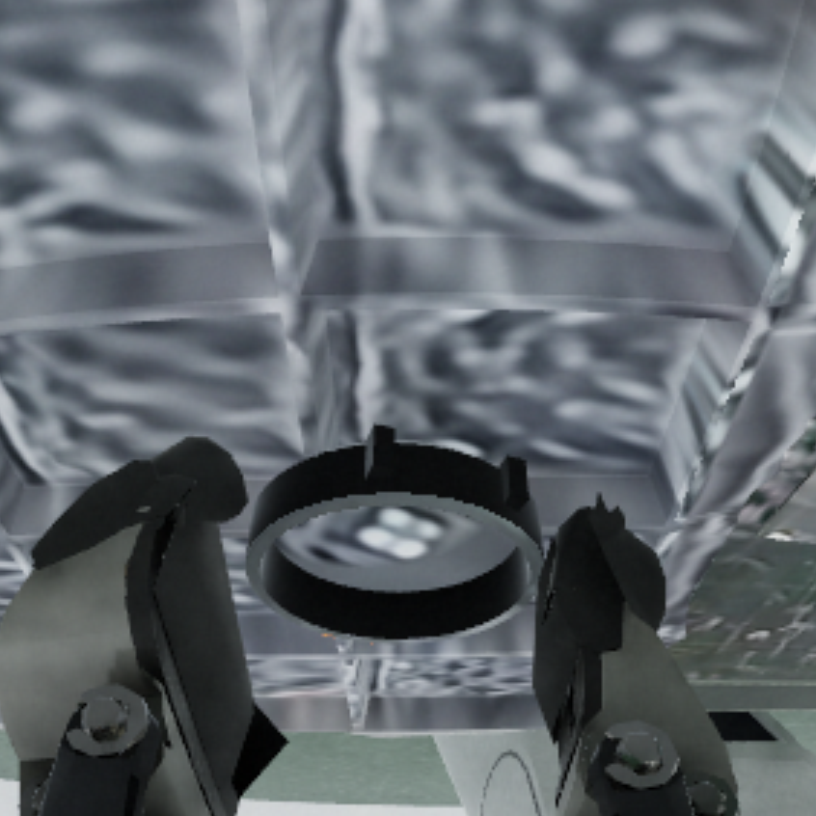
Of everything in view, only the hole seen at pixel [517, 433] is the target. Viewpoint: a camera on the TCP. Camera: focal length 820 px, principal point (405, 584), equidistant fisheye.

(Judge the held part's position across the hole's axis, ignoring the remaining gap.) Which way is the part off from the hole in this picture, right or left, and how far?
Left, 20.8 mm

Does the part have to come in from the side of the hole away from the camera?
Yes
